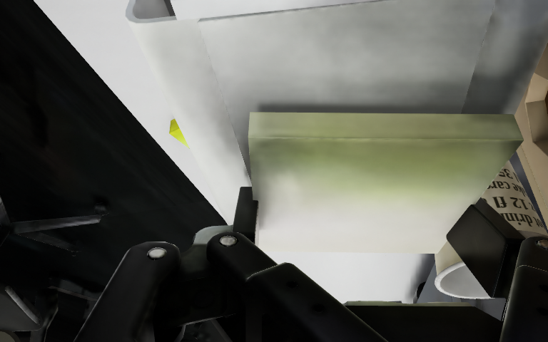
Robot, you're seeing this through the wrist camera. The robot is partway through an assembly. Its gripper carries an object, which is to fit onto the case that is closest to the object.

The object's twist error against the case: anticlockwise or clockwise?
The twist error is clockwise.
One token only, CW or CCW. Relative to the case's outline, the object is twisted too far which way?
CW
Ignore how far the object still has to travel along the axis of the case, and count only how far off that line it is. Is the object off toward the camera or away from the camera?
away from the camera
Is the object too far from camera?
Yes
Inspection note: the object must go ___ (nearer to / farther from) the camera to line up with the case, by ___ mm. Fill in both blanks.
Nearer to, 17.1 mm
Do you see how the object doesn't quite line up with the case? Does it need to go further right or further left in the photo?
It needs to go further left.
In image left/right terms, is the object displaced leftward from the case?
No
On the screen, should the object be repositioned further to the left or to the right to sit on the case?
It should be repositioned further to the left.
